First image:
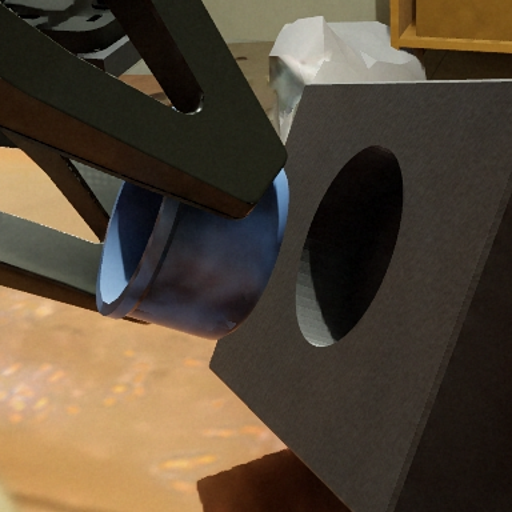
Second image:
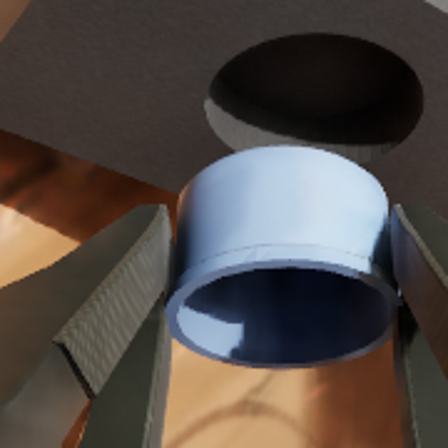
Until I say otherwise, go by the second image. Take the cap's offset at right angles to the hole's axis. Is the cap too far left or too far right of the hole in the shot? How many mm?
Left, 5.3 mm

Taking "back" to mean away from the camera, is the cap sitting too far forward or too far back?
too far back

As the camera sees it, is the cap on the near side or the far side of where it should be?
the far side
